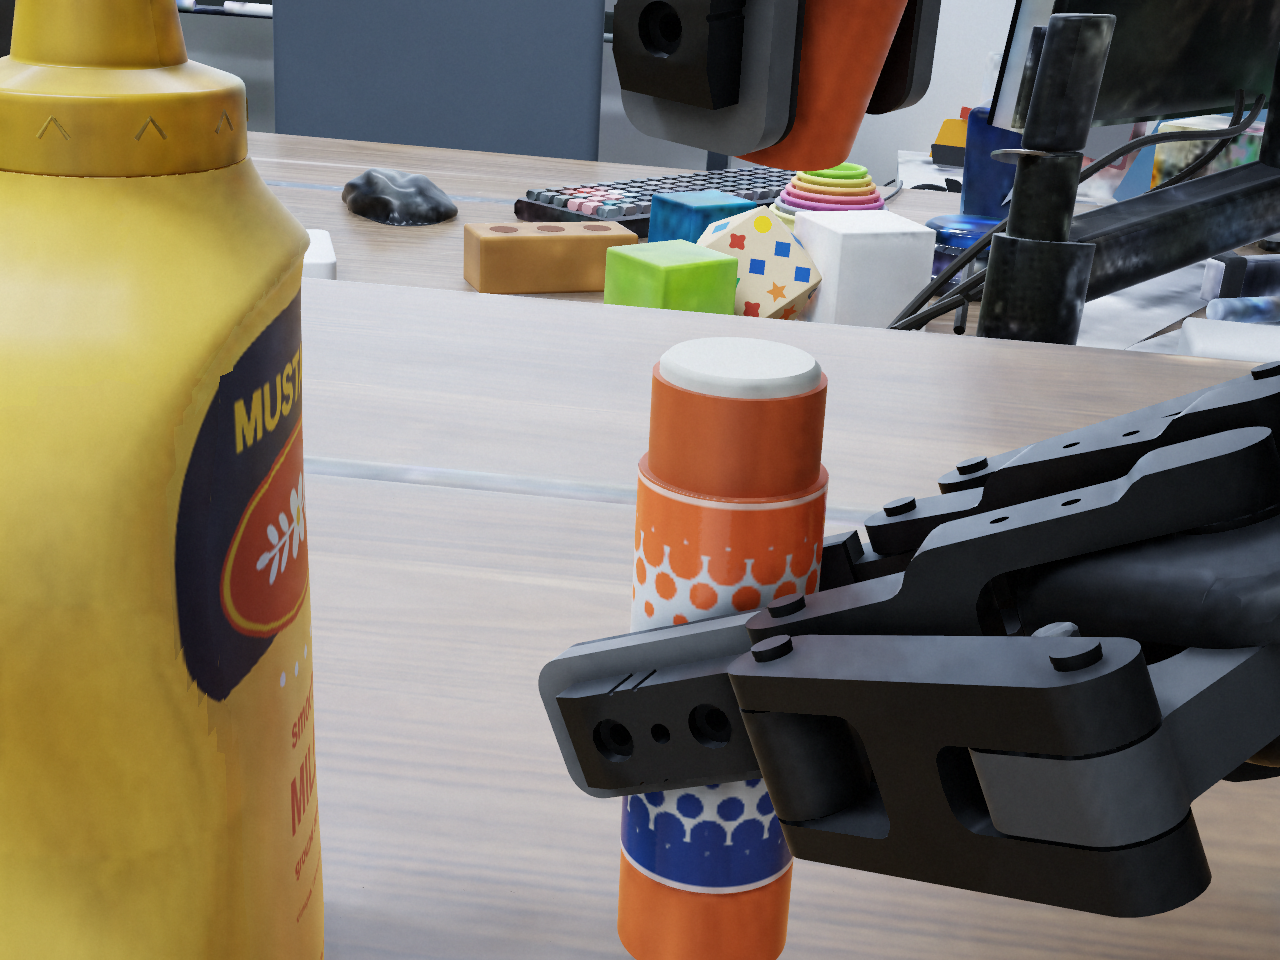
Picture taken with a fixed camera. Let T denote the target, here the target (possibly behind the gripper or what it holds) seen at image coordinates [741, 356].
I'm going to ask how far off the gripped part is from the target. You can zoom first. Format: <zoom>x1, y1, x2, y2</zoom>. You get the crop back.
<zoom>520, 0, 970, 450</zoom>
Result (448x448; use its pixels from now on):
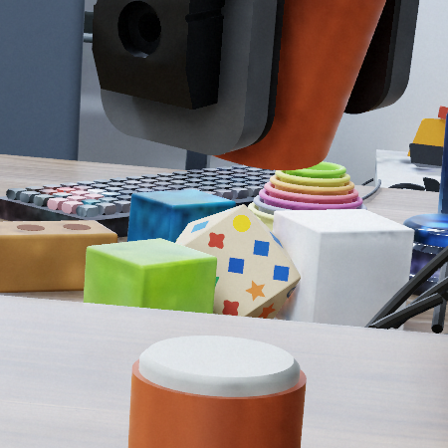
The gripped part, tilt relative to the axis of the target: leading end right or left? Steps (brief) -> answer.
Leading end at [231, 119]
10 mm back along its center line: [255, 50]
If it were straight, that would be at [237, 42]
The difference has a component of 18.4 px right
At about 7.63 px/mm, that's 18.4 / 7.63 = 2.4 mm
Its tail end leans asin(2.4 / 10) = 14° that way, so its leading end points left
So: Left
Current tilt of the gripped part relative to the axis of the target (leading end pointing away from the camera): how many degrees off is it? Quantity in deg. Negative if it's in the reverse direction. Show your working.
If it were straight, the gripped part would be seen about 82° from end-on
It's seen about 68° from end-on
Its tail end leans 82 - 68 = 14° closer to the camera, so its leading end points farther from the camera
So: 14
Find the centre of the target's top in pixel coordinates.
[220, 354]
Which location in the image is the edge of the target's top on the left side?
[140, 349]
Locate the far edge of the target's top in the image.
[222, 334]
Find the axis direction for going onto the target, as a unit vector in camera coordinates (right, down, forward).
[-0.05, 0.94, 0.34]
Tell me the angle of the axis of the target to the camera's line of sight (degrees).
74 degrees
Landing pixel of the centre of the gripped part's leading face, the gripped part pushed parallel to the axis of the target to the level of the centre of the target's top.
[213, 356]
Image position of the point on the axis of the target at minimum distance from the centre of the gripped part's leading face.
[238, 118]
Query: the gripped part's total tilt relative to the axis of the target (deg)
20 degrees
